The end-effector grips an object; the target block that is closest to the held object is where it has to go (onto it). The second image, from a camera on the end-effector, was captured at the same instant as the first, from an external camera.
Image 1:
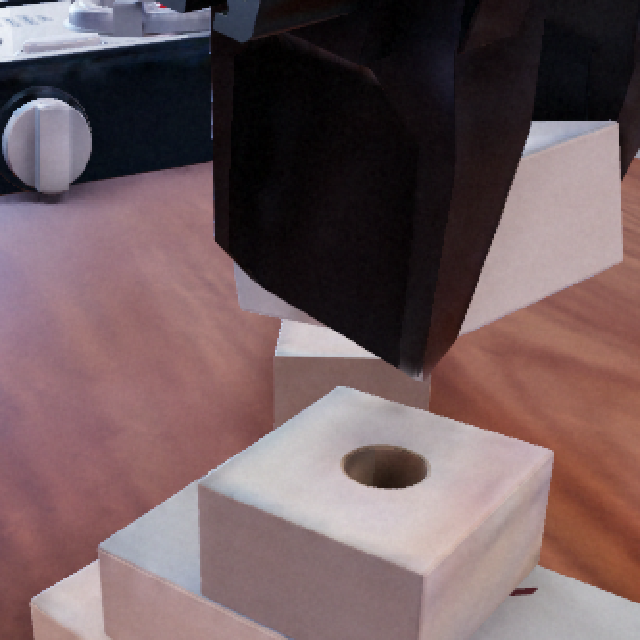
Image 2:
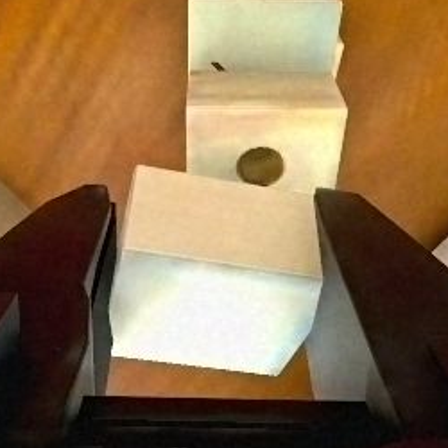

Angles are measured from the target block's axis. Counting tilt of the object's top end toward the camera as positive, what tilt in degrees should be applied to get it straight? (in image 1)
5°

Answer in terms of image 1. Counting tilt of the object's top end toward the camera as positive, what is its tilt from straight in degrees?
-5°

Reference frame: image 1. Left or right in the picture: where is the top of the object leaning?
Left

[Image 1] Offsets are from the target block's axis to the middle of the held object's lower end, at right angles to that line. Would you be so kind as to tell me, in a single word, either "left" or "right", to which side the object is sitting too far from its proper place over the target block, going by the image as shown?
right

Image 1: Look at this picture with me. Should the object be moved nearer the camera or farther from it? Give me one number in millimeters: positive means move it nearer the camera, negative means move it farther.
+9 mm
